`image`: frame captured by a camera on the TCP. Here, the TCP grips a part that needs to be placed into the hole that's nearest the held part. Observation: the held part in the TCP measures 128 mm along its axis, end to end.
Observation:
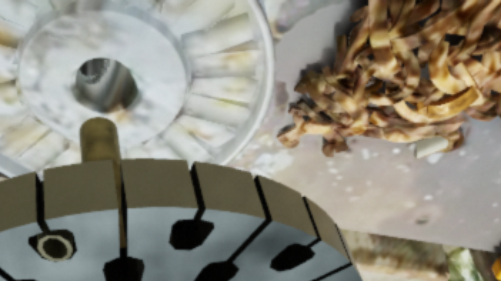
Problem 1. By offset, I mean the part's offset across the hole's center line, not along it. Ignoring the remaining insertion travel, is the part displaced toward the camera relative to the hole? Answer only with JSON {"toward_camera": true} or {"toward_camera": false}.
{"toward_camera": true}
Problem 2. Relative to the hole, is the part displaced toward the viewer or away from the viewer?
Toward the viewer
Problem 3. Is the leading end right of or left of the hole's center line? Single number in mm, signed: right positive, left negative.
-1.0
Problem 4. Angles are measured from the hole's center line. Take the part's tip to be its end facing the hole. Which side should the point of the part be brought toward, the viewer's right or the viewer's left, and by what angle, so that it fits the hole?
The viewer's right, 7°
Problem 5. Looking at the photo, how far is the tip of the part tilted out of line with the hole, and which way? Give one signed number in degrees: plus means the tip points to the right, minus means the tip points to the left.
-7°
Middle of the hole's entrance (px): (104, 86)
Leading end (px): (98, 131)
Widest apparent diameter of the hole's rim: 66 px
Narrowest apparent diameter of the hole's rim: 53 px
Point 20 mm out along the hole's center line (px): (101, 121)
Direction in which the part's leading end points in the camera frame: [-0.16, -0.80, 0.58]
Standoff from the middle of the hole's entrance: 33.4 mm
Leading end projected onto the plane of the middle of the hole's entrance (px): (102, 71)
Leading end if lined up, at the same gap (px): (100, 146)
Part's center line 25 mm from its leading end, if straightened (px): (94, 184)
